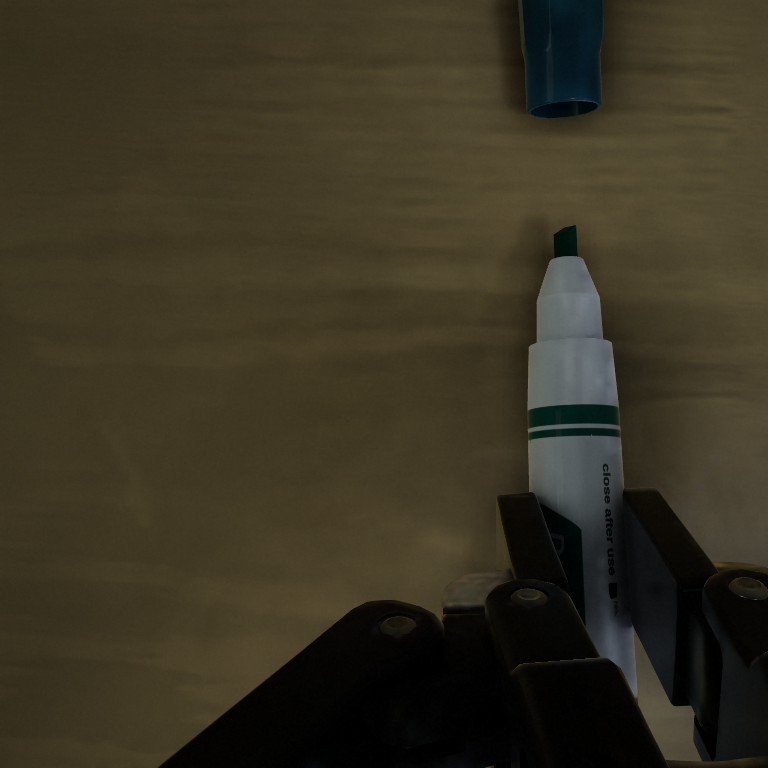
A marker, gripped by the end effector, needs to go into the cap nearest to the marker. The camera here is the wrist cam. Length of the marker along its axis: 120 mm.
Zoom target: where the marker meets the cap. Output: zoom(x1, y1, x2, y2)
zoom(380, 0, 730, 350)
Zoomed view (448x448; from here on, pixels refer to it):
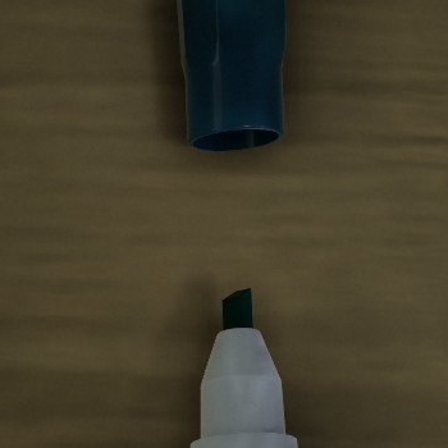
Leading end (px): [238, 287]
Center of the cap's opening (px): [235, 140]
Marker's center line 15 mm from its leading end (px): [243, 382]
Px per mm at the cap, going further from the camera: 1.5
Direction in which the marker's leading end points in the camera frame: [-0.01, -0.99, 0.15]
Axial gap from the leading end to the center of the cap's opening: 22.7 mm
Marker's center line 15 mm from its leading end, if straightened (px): [242, 385]
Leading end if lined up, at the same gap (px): [241, 288]
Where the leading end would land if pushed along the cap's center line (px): [233, 138]
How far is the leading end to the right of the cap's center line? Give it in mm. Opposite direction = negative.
-0.3
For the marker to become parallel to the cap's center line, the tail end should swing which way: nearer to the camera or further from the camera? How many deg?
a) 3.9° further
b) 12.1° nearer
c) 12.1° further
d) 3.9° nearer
c
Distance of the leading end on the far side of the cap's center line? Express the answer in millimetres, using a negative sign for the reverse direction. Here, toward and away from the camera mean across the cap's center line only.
-1.6
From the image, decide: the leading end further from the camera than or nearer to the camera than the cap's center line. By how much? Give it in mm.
1.6 mm nearer
